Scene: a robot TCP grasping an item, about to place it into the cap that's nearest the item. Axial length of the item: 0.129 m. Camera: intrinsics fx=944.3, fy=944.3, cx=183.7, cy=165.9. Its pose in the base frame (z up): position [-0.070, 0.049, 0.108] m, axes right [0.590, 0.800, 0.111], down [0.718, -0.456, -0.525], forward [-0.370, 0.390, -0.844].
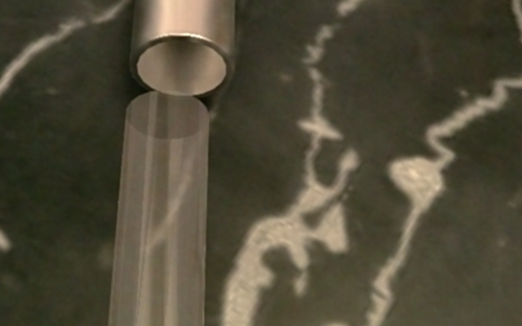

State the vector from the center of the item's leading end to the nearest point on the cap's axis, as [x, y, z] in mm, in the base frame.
[1.0, 1.3, -1.9]
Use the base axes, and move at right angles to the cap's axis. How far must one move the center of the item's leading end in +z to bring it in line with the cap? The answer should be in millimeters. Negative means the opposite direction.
-1.9
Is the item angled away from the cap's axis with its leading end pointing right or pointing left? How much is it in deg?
0°
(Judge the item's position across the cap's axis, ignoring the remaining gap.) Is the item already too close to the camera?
Yes
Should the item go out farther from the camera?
Yes
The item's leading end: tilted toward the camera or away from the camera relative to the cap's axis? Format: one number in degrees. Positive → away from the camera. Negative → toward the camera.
1
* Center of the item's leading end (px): [167, 115]
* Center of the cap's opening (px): [181, 69]
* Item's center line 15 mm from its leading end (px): [161, 218]
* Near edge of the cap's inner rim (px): [183, 40]
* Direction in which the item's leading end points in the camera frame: [0.04, -0.84, 0.54]
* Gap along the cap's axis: 9.0 mm
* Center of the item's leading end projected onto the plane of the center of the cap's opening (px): [170, 59]
